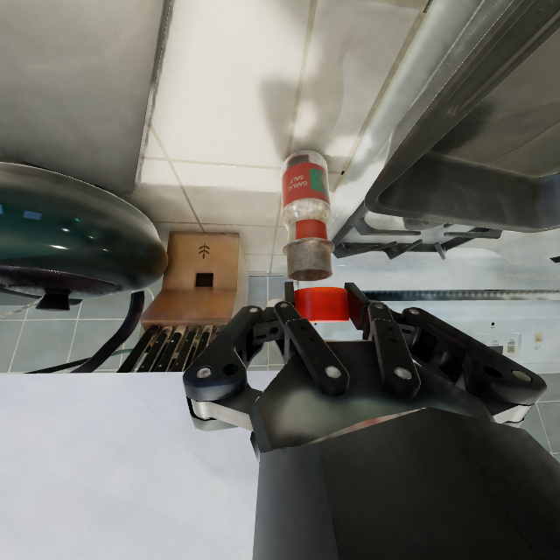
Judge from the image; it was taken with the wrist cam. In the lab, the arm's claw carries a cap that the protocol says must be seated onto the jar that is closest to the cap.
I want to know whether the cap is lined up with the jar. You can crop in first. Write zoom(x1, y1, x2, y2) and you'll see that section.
zoom(270, 220, 390, 340)
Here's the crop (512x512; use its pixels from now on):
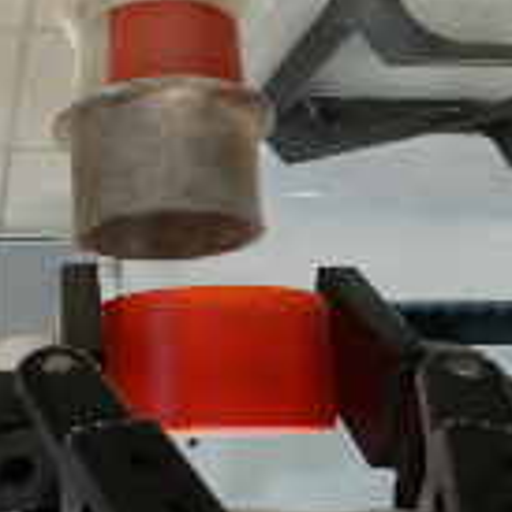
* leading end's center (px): [207, 306]
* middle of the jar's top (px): [167, 238]
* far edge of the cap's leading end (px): [207, 324]
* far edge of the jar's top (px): [171, 262]
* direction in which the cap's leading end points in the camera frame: [-0.01, -0.97, 0.24]
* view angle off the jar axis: 73.5°

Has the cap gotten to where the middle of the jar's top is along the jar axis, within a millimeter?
no
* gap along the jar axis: 15.0 mm
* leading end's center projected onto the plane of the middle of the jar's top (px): [202, 231]

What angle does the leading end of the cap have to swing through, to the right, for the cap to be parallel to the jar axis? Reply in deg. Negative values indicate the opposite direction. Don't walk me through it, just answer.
-0.9

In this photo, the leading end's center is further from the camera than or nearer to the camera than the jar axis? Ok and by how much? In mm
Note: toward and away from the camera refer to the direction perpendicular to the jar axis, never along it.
Can't tell exactly from this view: probably between 13.0 mm nearer and 1.0 mm nearer. A closer look or another angle would help.

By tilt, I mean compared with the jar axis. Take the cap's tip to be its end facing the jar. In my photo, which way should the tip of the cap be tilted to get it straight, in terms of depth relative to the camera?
Away from the camera

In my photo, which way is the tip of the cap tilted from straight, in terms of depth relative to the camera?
Toward the camera
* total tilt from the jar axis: 2.1°
